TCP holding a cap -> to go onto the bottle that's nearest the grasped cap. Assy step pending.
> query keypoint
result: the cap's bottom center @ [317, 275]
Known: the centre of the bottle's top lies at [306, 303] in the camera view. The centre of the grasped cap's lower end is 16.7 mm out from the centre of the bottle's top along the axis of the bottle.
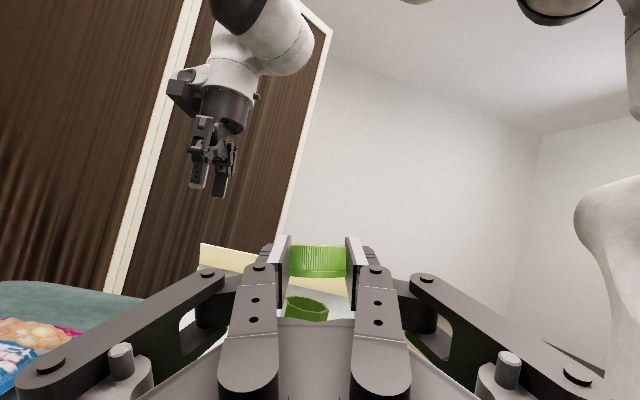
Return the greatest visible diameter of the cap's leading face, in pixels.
58 px

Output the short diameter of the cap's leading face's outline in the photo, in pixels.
5 px

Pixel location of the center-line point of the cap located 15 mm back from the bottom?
[317, 246]

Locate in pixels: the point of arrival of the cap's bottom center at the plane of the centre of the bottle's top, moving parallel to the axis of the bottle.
[309, 307]

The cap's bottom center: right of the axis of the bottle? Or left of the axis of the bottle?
Right

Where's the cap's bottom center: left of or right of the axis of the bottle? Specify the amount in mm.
Right, 2.0 mm

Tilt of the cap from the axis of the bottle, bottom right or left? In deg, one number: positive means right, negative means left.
13.0

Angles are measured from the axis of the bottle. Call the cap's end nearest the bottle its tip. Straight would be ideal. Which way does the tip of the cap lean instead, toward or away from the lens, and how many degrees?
Toward the lens, 7.2°

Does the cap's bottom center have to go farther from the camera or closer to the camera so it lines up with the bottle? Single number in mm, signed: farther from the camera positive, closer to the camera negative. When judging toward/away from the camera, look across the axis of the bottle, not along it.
4.2

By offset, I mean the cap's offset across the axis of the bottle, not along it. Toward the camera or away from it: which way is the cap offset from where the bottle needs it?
Toward
